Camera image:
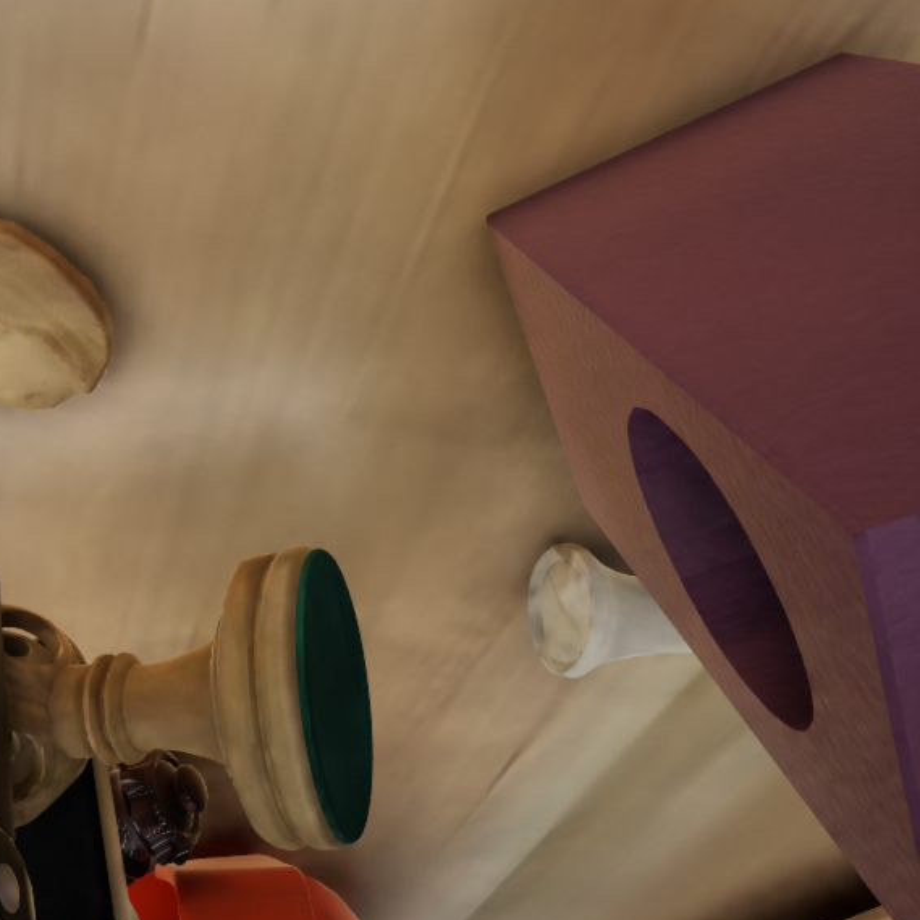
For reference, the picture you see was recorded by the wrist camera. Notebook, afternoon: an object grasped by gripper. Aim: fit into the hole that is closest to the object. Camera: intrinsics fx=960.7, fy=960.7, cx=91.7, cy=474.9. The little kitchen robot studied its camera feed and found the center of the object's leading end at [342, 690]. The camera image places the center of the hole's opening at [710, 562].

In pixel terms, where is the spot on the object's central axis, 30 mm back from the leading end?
[90, 706]
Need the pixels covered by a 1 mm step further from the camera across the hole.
2.4
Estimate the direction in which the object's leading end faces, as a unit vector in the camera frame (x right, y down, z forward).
[0.89, -0.16, -0.44]
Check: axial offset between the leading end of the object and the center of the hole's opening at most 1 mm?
No
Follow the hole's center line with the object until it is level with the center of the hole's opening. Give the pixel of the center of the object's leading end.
[732, 559]
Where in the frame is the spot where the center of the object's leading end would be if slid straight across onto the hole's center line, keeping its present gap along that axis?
[350, 683]
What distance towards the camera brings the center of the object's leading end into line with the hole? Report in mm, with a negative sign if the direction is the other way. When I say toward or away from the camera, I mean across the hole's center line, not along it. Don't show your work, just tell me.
-8
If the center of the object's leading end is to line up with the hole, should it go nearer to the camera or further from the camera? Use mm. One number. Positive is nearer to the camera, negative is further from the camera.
-8
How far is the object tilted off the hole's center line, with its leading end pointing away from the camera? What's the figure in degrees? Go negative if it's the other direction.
-6
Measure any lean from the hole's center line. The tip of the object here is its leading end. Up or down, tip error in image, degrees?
Down 14°
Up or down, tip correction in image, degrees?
Up 14°
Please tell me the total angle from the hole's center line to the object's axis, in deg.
15°
